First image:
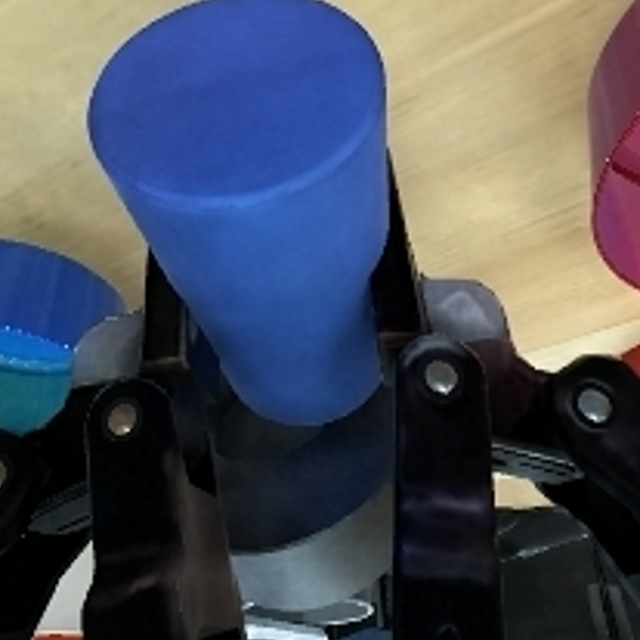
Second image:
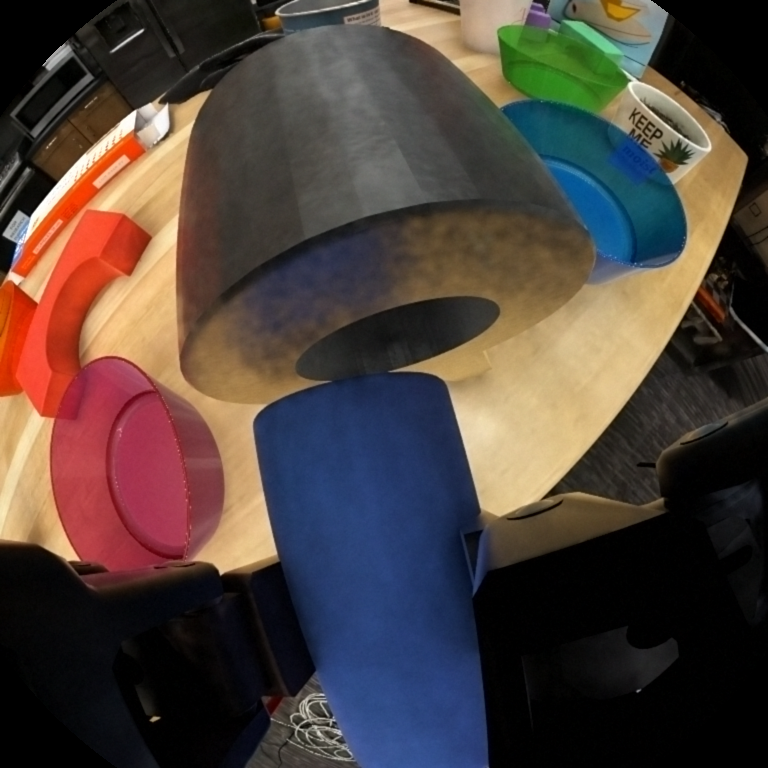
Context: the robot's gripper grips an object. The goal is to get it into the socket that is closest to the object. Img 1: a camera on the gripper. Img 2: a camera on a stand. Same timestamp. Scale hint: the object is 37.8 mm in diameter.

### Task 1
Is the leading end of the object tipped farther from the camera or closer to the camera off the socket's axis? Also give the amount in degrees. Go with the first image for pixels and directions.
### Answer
7 deg farther
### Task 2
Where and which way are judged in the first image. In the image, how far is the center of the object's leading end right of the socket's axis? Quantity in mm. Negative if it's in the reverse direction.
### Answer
12.8
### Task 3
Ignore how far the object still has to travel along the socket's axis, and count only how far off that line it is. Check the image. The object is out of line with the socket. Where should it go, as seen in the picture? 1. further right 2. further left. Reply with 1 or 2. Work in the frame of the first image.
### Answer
2
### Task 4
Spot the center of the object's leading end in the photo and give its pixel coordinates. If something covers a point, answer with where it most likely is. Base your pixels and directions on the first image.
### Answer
x=306, y=344
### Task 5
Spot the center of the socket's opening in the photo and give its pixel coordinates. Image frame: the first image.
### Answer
x=259, y=378
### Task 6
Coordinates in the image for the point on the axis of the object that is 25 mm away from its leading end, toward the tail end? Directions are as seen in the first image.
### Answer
x=291, y=289
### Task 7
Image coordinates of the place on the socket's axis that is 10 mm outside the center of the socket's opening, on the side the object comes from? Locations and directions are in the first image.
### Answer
x=249, y=356
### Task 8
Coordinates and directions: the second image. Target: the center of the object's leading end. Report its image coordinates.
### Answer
x=350, y=407
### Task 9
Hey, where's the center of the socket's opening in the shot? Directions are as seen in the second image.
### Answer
x=400, y=346
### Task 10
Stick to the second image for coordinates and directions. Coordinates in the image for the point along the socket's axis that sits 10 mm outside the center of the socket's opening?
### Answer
x=415, y=398
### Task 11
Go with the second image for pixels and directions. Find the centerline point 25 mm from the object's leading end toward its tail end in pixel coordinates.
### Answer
x=379, y=534
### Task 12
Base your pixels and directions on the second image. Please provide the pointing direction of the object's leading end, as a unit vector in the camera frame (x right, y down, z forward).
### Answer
[-0.23, -0.93, 0.28]
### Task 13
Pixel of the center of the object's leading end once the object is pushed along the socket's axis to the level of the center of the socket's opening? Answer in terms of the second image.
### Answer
x=340, y=369
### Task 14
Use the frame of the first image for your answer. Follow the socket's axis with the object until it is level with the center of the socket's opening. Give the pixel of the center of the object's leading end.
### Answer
x=311, y=362
